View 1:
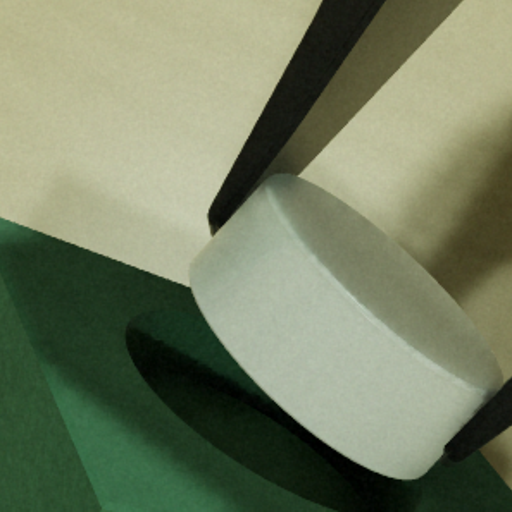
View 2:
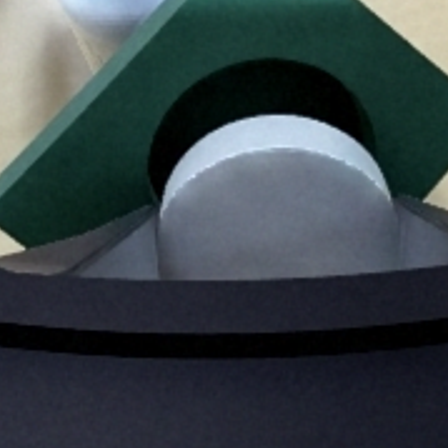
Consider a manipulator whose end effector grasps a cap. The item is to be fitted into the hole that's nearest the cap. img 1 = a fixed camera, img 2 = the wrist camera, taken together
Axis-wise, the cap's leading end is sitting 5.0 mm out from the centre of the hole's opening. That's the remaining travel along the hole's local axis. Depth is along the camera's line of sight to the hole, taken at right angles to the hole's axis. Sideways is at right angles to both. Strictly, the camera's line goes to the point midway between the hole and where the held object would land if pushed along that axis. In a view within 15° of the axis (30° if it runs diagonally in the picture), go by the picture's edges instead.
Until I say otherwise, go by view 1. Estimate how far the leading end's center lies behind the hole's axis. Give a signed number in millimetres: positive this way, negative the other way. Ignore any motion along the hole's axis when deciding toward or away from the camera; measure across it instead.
9.1

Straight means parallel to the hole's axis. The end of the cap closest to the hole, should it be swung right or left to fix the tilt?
It should be swung right.

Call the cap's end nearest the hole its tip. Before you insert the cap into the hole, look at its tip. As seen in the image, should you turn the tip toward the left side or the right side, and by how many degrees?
The right side, 10 degrees

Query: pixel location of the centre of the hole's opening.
(277, 408)

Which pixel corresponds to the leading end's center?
(309, 363)

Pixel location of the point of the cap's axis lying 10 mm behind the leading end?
(356, 313)

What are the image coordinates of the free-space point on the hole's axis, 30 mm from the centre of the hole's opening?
(393, 225)

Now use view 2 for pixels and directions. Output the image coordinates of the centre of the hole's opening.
(265, 167)

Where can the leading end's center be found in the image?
(276, 216)

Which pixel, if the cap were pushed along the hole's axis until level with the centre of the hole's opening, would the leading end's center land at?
(271, 206)

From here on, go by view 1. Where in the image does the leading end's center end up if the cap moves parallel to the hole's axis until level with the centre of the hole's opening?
(291, 392)

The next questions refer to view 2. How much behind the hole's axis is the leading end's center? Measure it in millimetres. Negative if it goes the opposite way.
8.7

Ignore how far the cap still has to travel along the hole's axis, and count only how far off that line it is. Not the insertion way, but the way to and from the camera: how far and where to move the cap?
8.7 mm closer to the camera
